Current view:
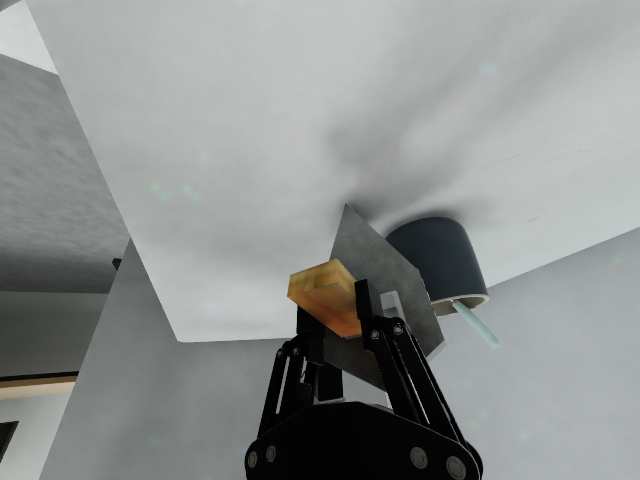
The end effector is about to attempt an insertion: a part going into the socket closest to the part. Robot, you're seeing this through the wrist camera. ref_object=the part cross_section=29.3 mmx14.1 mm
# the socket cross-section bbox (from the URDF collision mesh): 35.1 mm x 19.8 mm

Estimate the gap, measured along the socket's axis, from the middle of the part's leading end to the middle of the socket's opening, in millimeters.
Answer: 3.4 mm
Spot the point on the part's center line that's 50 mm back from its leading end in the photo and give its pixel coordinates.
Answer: (320,286)
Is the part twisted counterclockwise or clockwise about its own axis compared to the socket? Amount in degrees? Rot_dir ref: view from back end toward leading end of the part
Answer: Clockwise, 2°
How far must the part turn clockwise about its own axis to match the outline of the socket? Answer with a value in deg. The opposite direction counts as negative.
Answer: -2
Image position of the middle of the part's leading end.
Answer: (361,323)
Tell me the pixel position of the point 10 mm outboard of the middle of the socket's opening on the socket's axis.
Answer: (366,312)
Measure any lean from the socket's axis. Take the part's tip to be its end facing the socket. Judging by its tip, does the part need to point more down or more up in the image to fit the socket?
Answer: up
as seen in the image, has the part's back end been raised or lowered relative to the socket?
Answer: it's been raised.
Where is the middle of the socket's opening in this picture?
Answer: (370,315)
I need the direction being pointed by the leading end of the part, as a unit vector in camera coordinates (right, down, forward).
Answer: [0.53, 0.60, 0.61]
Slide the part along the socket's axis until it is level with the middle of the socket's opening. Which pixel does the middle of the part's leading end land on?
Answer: (363,323)
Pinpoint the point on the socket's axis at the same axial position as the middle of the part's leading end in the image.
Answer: (369,314)
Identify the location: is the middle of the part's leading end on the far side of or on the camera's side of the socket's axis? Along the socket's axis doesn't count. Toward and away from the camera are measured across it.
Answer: Far side
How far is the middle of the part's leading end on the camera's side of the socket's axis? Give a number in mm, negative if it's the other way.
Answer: -2.2
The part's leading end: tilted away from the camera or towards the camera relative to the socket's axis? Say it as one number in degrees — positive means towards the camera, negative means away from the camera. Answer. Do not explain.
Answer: +12
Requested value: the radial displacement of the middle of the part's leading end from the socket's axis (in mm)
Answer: 7.7 mm
